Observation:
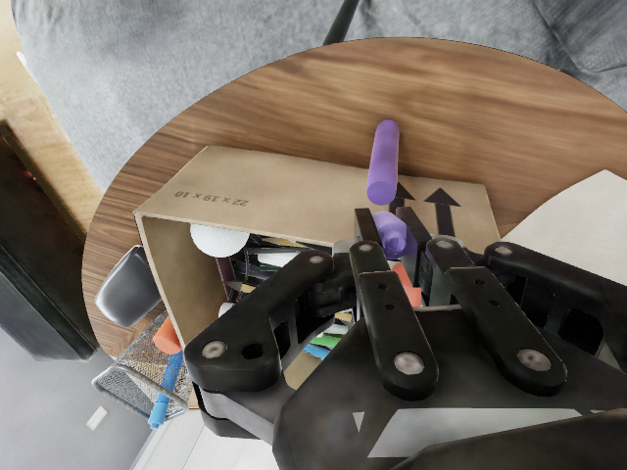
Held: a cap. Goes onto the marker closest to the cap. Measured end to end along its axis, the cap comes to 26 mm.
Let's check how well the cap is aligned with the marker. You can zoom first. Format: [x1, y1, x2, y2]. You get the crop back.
[320, 170, 470, 320]
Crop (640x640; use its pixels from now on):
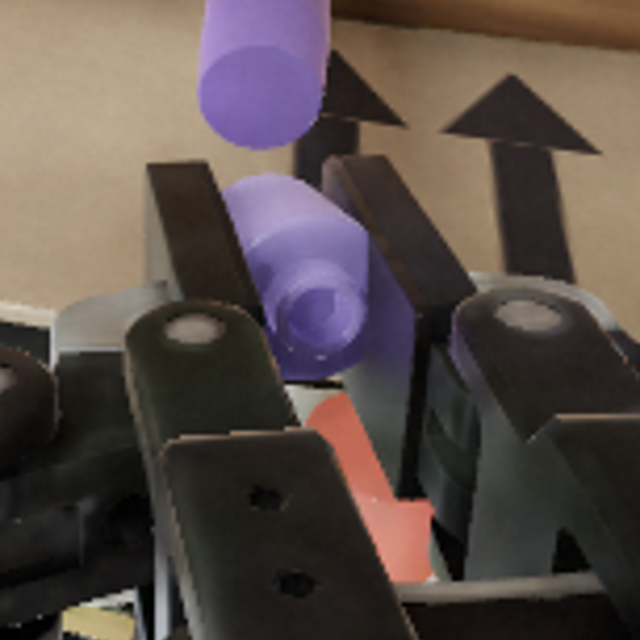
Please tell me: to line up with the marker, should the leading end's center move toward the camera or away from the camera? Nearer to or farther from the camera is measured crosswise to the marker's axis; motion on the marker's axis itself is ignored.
toward
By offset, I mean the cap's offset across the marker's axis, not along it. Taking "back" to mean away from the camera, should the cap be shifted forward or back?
forward
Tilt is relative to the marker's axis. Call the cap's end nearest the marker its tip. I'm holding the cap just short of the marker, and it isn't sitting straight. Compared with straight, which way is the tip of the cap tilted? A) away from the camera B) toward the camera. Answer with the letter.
A
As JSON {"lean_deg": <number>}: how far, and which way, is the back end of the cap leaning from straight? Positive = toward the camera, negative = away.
{"lean_deg": 19}
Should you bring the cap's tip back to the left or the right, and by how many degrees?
The right, 13°
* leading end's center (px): (264, 238)
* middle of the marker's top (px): (258, 98)
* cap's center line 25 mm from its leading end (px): (313, 316)
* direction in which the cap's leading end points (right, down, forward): [-0.01, -0.33, 0.94]
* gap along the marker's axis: 26.3 mm
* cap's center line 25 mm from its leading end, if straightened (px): (247, 382)
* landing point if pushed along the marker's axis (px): (279, 118)
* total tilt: 23°
